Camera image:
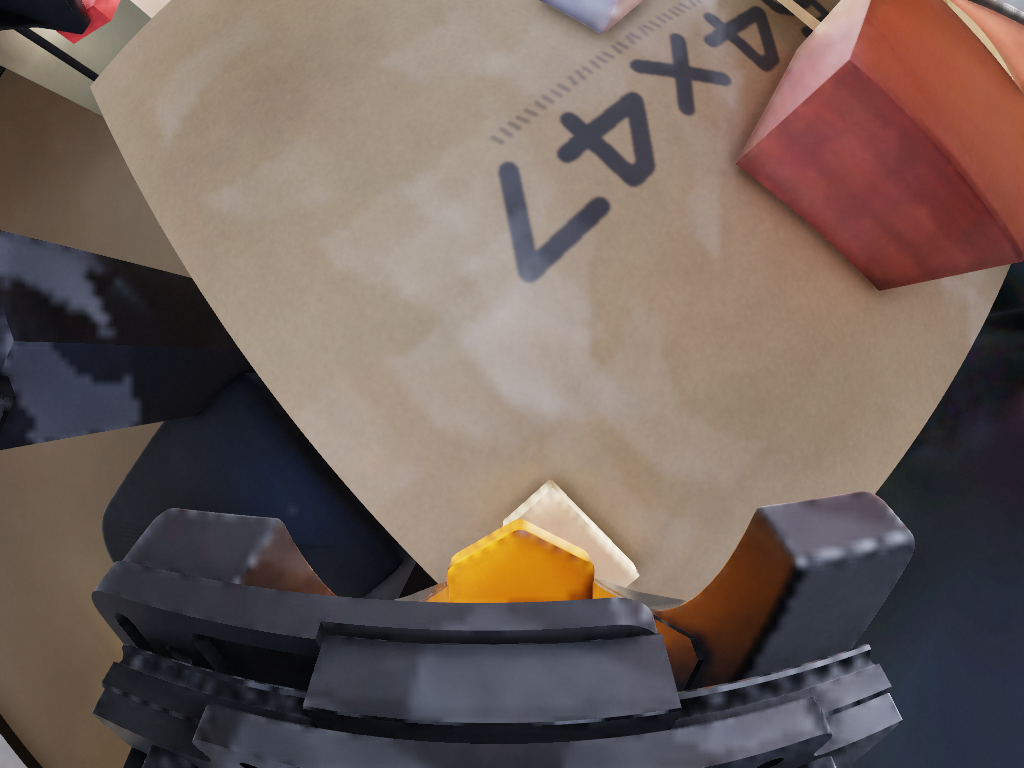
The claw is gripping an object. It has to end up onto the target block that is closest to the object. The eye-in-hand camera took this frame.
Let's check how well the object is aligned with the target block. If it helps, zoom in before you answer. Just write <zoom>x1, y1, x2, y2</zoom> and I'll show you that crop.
<zoom>250, 318, 700, 768</zoom>
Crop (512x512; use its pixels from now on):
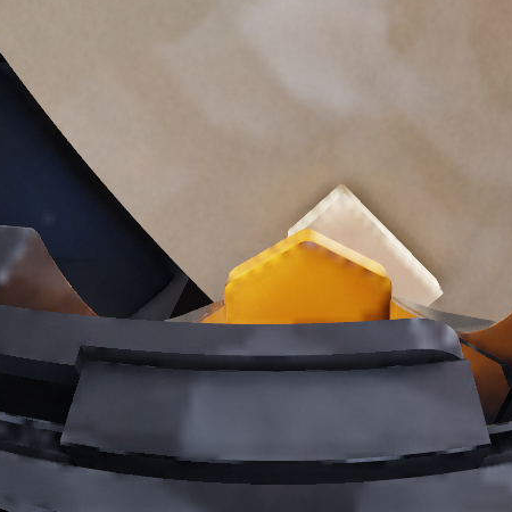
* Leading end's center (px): [308, 310]
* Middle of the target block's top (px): [367, 270]
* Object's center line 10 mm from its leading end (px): [308, 322]
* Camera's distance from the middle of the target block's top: 20.5 cm
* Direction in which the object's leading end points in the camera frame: [0.00, 0.06, 1.00]
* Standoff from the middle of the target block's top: 34.4 mm
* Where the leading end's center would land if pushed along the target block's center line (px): [307, 268]

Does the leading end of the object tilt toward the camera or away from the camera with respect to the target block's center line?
Away

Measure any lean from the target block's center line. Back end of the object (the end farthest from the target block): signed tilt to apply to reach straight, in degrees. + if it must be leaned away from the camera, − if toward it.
5°

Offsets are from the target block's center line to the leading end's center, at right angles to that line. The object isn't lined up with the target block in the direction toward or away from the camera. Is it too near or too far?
Too near

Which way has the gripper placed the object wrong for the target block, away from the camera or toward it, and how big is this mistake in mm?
Toward the camera, 5.1 mm.
